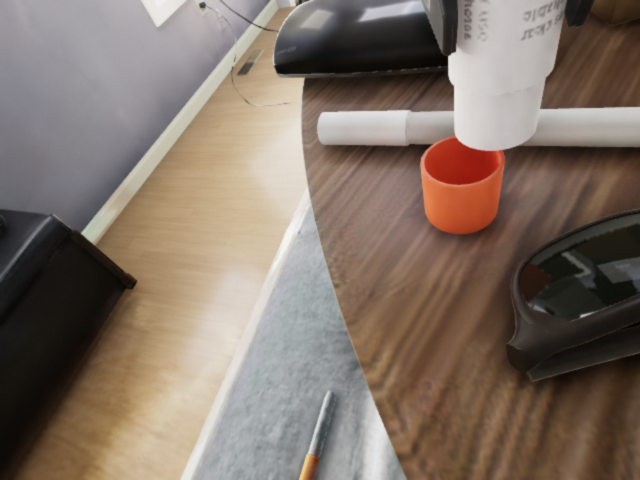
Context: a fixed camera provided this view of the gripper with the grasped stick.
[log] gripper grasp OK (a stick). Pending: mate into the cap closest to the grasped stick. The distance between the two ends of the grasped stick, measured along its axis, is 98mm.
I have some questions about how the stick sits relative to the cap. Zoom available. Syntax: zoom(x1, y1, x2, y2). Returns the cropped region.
zoom(370, 0, 630, 260)
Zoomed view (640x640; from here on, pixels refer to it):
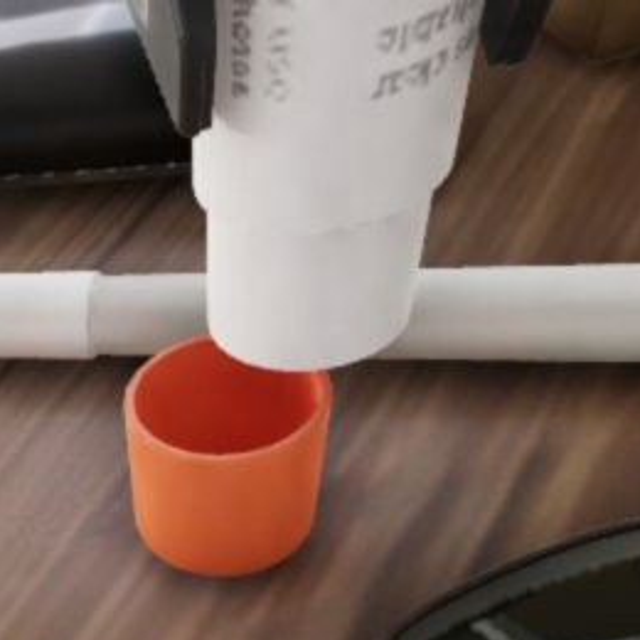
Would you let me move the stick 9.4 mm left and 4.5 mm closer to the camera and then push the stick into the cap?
Yes. It's already straight, so go ahead.
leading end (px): [305, 312]
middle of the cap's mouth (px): [224, 392]
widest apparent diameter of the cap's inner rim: 189 px
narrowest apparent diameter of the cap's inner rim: 116 px
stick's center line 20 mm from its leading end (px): [317, 161]
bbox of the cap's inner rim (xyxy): [133, 337, 319, 454]
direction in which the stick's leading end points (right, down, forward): [0.27, 0.63, 0.73]
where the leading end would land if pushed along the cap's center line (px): [300, 368]
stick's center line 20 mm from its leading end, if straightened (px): [319, 163]
